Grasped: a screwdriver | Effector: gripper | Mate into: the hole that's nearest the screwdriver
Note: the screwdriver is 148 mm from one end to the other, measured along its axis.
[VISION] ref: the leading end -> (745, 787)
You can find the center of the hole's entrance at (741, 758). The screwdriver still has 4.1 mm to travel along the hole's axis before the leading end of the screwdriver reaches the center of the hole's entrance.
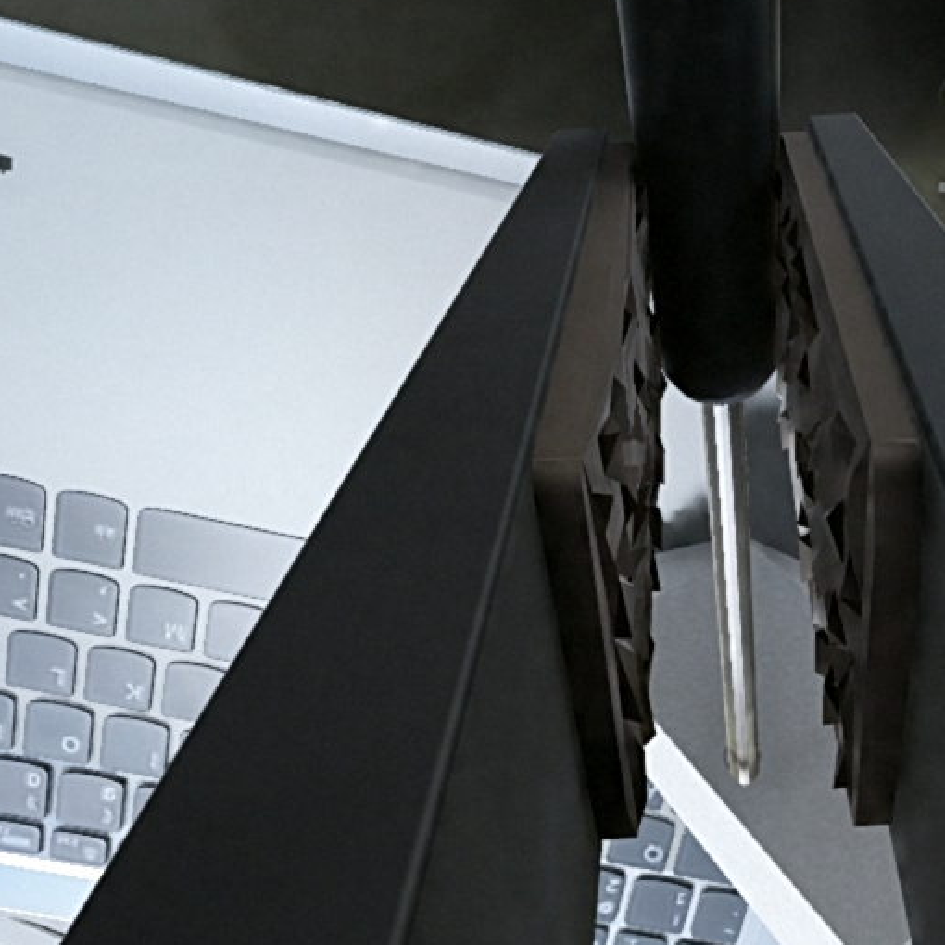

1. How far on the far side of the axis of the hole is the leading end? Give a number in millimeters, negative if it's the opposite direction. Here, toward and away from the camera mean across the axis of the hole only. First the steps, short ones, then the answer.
Leading end at (745, 787), hole at (741, 758)
Gap along the axis ≈ 4.1 mm
Pushed straight in, it lands at (744, 804)
Its miss has a component of 46.0 px towards the camera
Scale that way ≈ 5.9 px/mm
Offset = 46.0 / 5.9 = 7.8 mm
So: -7.8
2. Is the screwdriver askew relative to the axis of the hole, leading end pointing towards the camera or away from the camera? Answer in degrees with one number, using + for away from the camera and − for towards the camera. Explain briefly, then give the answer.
Leading end at (745, 787)
50 mm back along its center line: (731, 547)
If it were straight, that would be at (764, 522)
The difference has a component of 25.8 px towards the camera
At about 6.03 px/mm, that's 25.8 / 6.03 = 4.3 mm
Its back end leans asin(4.3 / 50) = 5° that way, so its leading end points away from the camera
So: 5
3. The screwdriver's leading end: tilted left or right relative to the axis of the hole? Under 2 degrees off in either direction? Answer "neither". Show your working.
Leading end at (745, 787)
50 mm back along its center line: (731, 547)
If it were straight, that would be at (764, 522)
The difference has a component of 30.7 px left
At about 9.03 px/mm, that's 30.7 / 9.03 = 3.4 mm
Its back end leans asin(3.4 / 50) = 4° that way, so its leading end points right
So: right
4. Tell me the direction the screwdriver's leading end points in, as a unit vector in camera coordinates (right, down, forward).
[0.05, 0.76, 0.64]
